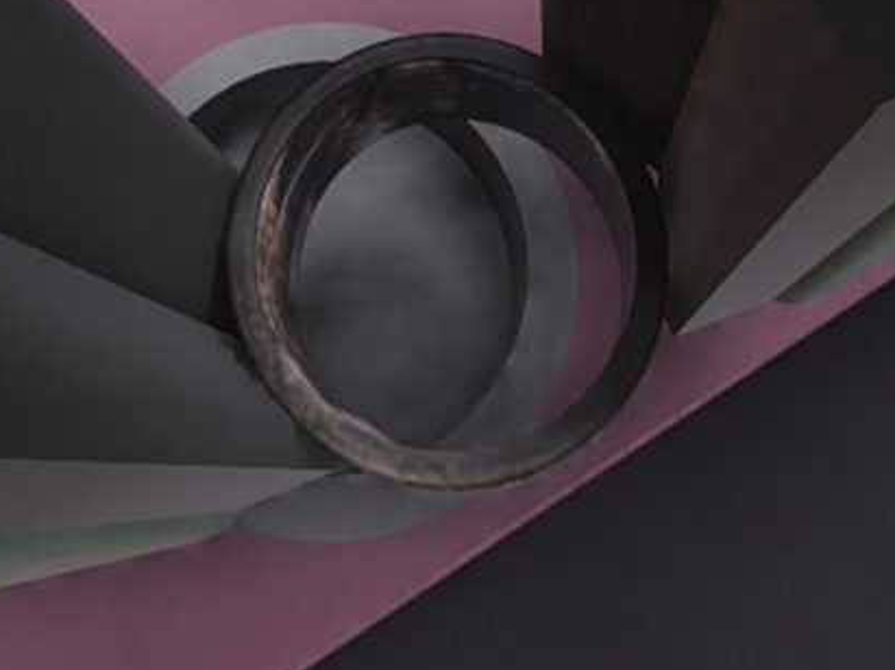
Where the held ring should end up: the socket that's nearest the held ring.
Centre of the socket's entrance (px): (326, 244)
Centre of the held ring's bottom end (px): (454, 274)
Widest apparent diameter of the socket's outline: 416 px
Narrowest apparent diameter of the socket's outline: 402 px
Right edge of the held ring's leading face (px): (648, 267)
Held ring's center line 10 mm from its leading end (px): (443, 248)
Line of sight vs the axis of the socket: 14.8°
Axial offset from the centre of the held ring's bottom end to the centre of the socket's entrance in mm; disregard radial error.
Hard to tell when looking along the axis: roughly 1 to 12 mm. A side view would settle it.
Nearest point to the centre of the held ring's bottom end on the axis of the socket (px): (326, 232)
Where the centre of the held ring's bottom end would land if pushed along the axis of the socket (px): (449, 284)
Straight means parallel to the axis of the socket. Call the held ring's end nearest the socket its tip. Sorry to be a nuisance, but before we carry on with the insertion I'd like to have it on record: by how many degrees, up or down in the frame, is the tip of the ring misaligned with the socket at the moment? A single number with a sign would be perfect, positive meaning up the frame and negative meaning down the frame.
+3.1°
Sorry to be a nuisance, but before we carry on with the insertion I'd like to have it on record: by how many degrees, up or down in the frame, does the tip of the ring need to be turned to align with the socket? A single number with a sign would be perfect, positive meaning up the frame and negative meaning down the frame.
-3.1°
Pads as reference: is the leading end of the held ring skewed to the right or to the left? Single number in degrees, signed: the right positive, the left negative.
-0.2
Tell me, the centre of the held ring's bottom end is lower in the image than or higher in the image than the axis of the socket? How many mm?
Lower, 3.2 mm
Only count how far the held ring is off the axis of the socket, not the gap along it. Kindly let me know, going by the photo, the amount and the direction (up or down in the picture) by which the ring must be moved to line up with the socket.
Up, 3.2 mm
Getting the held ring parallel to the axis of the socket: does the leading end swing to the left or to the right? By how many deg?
Left, 11.2°
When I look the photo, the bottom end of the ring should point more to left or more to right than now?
left
